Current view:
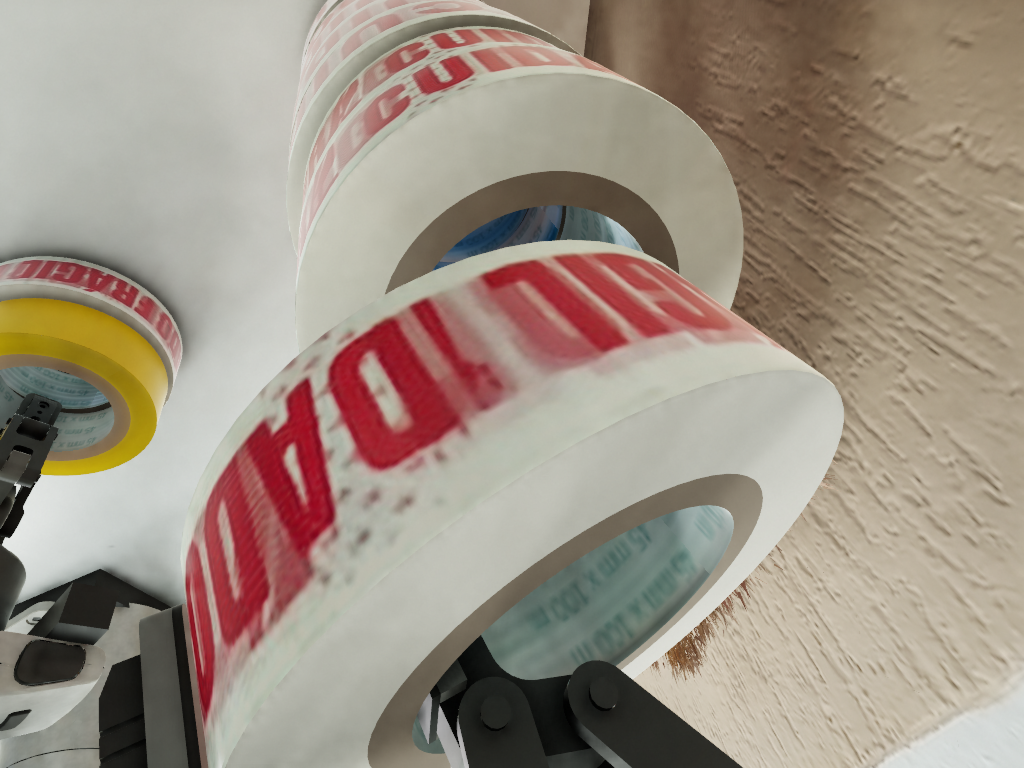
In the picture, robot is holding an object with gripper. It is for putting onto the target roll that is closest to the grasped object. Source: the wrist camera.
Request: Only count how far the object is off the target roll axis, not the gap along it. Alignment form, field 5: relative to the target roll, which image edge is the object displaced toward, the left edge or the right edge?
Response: Left edge
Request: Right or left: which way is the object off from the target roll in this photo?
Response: It's off to the left.
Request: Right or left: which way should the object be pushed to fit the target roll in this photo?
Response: It should be pushed to the right.
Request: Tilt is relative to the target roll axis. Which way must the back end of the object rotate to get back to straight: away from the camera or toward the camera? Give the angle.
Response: Toward the camera, 7°
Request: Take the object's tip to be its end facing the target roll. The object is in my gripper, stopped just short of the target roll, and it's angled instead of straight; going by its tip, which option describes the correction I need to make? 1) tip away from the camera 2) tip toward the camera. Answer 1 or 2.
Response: 1
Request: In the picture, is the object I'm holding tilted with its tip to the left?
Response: Yes
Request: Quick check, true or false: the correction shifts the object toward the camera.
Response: True
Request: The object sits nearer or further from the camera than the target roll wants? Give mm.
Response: Further, 8.7 mm.
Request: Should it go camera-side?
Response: Yes.
